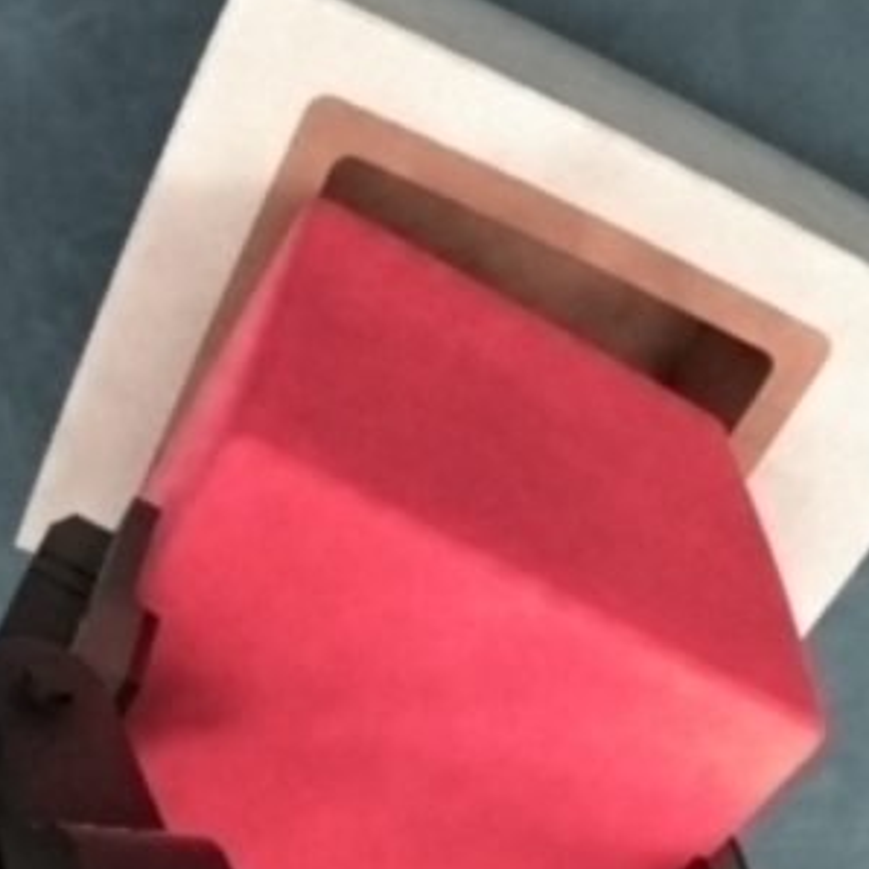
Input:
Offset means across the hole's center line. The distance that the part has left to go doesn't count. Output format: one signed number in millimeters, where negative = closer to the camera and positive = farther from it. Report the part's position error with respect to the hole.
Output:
5.0
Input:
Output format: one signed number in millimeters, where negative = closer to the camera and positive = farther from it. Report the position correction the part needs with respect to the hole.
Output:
-5.0
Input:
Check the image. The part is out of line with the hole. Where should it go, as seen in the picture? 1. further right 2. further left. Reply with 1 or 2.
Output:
1
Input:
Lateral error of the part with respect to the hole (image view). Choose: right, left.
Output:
Left
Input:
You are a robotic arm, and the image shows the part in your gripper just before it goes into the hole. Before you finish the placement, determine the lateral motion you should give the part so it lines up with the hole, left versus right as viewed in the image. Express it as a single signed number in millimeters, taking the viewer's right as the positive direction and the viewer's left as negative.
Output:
+7.5 mm
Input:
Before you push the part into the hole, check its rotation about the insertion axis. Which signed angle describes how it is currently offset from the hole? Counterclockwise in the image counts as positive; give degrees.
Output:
-5°
